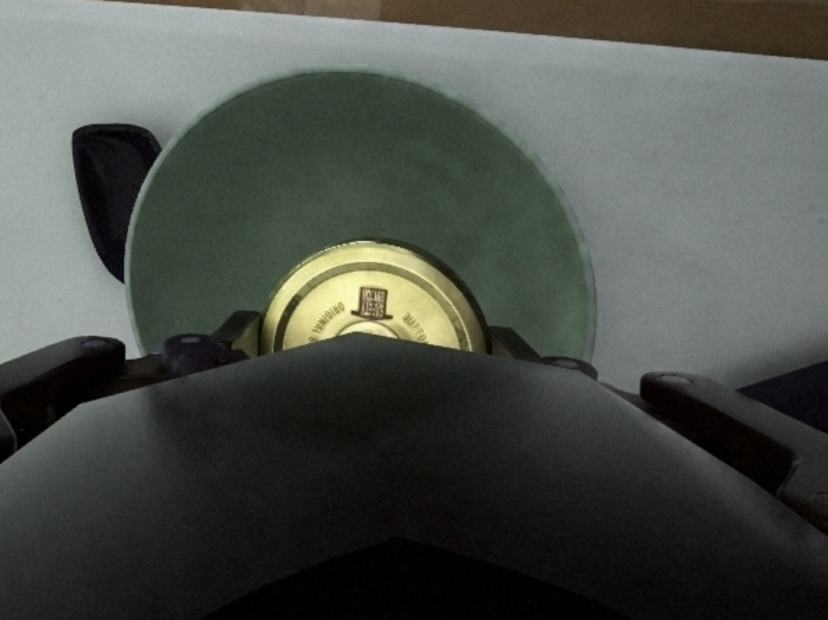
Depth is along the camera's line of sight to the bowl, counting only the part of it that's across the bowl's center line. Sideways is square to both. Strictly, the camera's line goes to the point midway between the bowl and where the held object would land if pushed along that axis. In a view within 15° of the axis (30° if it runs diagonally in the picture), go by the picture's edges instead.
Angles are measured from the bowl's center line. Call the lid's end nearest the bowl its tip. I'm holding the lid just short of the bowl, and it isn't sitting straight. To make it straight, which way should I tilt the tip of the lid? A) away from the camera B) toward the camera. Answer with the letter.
B
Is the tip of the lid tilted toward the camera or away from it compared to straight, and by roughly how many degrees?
Away from the camera, 11°
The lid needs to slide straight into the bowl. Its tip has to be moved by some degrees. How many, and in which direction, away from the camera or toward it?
11 degrees, toward the camera.
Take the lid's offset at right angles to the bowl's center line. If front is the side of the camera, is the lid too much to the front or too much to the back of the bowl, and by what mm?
Too much to the back, 1.1 mm.
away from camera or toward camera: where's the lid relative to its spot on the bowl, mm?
away from camera, 1.1 mm
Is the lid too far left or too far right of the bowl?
right
